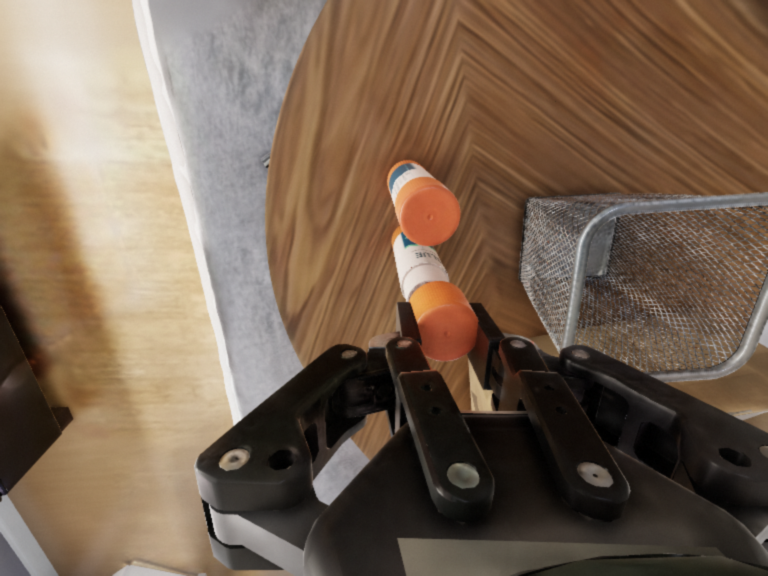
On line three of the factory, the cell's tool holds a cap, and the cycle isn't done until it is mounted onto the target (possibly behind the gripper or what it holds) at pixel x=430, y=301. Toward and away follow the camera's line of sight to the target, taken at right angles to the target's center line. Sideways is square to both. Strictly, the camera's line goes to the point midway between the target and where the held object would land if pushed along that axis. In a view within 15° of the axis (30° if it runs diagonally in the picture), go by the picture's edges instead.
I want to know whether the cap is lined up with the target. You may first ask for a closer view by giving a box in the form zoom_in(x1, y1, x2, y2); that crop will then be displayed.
zoom_in(370, 240, 500, 370)
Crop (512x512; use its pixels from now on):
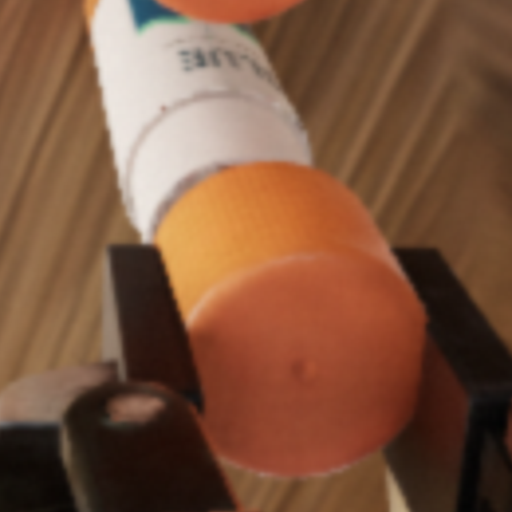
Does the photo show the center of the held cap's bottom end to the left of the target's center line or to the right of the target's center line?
Right
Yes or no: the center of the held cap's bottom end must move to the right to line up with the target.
No
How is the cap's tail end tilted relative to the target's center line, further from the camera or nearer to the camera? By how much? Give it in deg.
3° nearer
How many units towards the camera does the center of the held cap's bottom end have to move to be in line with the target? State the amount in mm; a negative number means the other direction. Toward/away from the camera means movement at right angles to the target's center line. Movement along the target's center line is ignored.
-2.4
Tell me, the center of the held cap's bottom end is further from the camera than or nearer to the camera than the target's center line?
Nearer
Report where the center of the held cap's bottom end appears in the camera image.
(263, 269)
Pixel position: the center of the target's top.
(239, 242)
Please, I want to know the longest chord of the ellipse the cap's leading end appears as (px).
236
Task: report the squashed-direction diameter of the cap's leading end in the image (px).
209
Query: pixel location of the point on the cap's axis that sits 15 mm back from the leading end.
(287, 328)
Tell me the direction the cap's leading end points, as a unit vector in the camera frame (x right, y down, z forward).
[-0.03, -0.37, 0.93]
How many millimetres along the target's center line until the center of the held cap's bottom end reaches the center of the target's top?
12.6 mm
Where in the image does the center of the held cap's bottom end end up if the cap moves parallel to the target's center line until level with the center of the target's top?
(246, 222)
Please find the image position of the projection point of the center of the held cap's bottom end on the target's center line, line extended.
(256, 290)
